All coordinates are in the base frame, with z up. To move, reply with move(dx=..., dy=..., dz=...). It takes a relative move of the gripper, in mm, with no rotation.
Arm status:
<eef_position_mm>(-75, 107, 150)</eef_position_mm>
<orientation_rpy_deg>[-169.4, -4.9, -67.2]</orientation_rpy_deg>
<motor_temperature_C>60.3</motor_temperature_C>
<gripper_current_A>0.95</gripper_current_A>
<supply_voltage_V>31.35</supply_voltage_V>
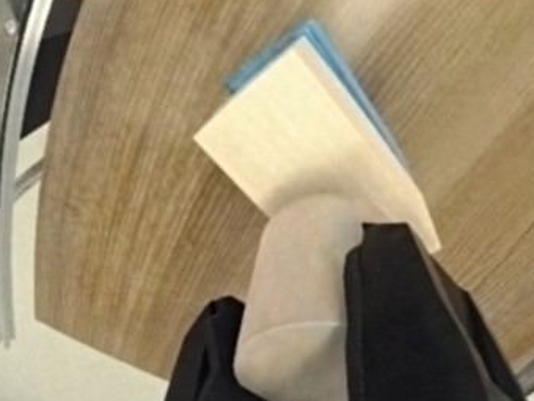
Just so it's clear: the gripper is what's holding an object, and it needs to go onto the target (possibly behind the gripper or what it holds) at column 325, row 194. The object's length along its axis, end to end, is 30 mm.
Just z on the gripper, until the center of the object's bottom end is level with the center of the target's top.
move(dx=0, dy=0, dz=-15)
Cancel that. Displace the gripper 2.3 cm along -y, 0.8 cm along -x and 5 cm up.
move(dx=-8, dy=-23, dz=50)
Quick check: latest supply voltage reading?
31.35 V
